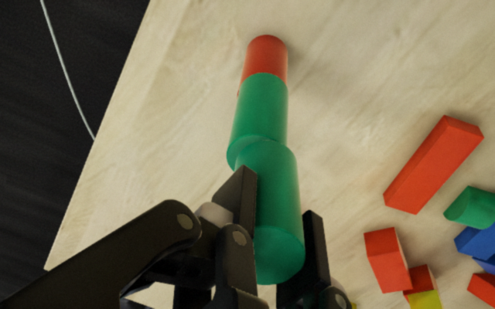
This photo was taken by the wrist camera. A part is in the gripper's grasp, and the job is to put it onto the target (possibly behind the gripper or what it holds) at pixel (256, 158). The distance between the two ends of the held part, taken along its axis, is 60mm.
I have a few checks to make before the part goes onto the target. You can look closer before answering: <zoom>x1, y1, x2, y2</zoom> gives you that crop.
<zoom>200, 79, 430, 309</zoom>
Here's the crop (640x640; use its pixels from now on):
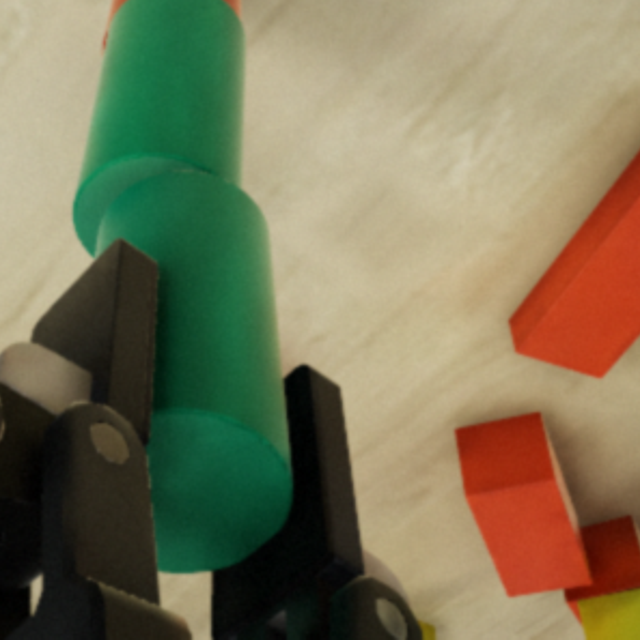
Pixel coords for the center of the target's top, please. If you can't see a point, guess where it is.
(156, 222)
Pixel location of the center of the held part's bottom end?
(183, 243)
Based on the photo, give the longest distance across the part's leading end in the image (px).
172
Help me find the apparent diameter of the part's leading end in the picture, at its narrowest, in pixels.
143
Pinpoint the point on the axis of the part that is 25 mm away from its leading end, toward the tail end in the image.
(182, 332)
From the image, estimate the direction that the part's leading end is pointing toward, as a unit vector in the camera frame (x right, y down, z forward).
[0.05, -0.53, 0.85]
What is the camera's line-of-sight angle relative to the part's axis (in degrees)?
33.3
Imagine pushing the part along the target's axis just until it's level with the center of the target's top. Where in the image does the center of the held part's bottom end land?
(185, 228)
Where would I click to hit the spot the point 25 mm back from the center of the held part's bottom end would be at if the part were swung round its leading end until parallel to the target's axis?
(175, 348)
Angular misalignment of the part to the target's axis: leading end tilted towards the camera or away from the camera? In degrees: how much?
7.8° away
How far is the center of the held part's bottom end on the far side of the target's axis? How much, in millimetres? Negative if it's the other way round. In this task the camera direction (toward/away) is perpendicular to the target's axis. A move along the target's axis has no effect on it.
1
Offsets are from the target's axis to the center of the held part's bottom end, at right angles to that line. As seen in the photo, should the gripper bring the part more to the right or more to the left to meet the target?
It should bring it more to the left.
